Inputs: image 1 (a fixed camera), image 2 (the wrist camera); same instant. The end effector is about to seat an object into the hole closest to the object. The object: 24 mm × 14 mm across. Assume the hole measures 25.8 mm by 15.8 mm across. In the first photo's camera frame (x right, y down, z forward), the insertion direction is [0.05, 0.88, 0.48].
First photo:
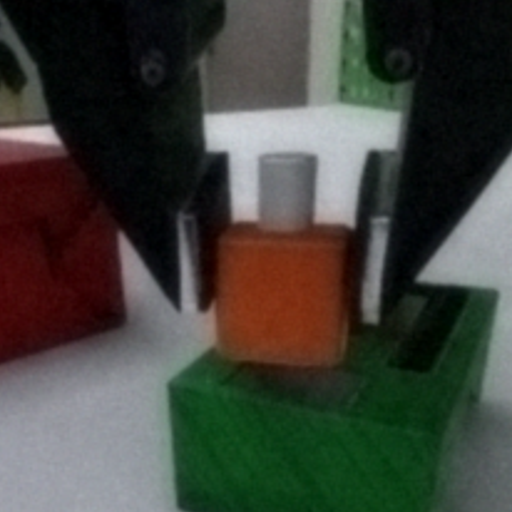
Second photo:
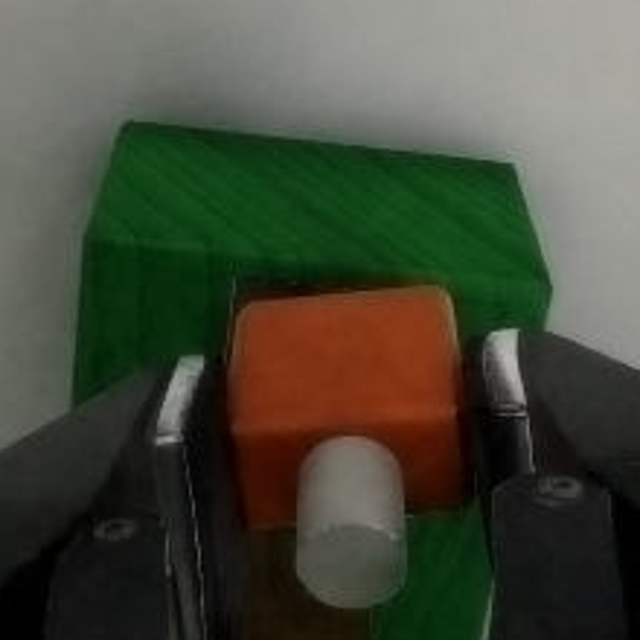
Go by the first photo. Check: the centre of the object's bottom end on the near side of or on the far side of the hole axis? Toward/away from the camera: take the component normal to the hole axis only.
Near side
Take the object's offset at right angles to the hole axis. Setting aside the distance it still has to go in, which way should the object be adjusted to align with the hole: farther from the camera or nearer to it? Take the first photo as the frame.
Farther
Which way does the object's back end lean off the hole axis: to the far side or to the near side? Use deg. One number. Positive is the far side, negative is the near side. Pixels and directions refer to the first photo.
+1
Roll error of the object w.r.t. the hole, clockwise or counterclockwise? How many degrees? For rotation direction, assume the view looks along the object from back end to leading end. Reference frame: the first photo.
Counterclockwise, 14°
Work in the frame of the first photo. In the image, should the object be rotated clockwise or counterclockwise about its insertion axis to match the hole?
clockwise
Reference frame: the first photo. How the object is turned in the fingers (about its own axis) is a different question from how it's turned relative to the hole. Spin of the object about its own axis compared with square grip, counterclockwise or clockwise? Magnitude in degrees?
0°
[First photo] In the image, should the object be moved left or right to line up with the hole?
Right
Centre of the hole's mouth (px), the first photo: (296, 378)
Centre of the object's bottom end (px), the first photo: (281, 352)
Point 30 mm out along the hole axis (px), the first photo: (300, 234)
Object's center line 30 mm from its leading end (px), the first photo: (286, 192)
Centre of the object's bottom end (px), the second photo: (348, 337)
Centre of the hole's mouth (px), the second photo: (333, 349)
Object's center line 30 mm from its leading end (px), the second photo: (351, 520)
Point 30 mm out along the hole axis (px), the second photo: (336, 516)
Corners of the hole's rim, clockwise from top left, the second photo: (231, 278), (451, 301), (431, 417), (218, 395)
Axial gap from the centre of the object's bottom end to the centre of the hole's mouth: 8.8 mm
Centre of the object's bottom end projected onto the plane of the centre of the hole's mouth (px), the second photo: (346, 296)
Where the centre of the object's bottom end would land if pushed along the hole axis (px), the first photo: (280, 392)
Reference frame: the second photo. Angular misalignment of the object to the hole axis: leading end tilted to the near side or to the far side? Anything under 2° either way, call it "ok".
ok
